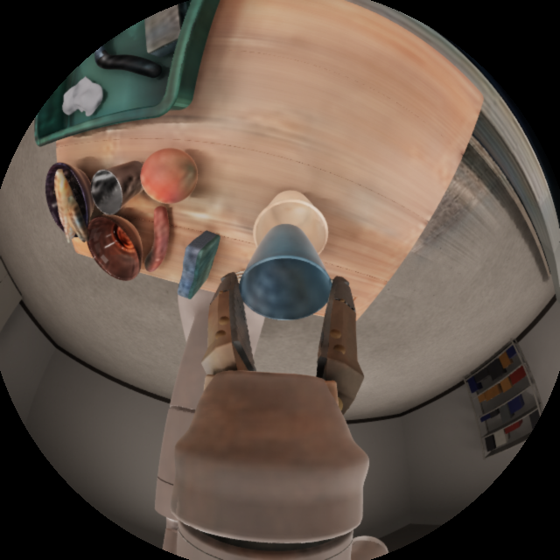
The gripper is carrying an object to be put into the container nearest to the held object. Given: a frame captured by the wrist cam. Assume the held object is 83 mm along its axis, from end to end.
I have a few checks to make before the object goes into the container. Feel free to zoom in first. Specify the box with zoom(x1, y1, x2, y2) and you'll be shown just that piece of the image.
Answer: zoom(230, 160, 370, 300)
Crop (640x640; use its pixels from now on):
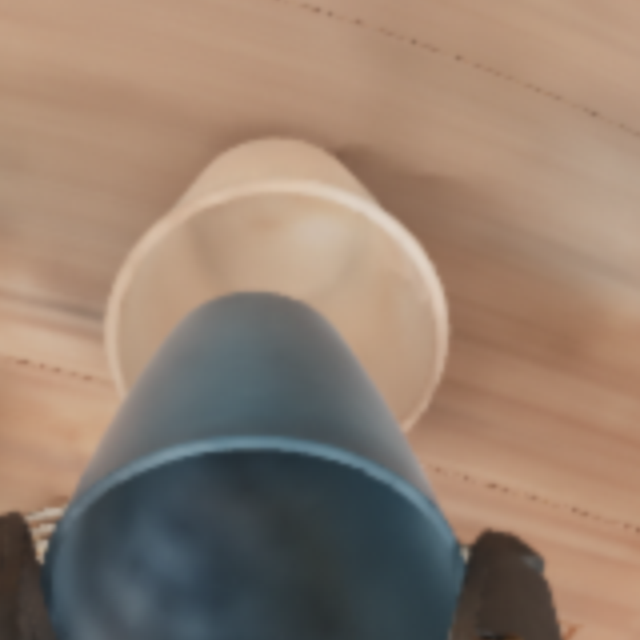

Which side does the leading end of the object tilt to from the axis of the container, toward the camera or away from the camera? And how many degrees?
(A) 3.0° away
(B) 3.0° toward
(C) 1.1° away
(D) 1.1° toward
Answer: B

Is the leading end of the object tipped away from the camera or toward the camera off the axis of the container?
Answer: Toward

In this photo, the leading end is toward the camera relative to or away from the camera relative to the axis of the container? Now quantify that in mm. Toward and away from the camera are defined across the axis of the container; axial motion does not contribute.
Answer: Away, 5.1 mm

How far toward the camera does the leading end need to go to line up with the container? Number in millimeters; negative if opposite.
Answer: 5.1
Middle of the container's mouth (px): (277, 347)
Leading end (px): (254, 370)
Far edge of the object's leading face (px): (255, 444)
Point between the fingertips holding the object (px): (255, 551)
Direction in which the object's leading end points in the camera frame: [0.03, -0.69, 0.72]
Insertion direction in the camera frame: [0.03, -0.66, 0.75]
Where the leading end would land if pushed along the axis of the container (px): (254, 364)
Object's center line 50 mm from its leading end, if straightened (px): (252, 488)
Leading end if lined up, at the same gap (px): (277, 353)
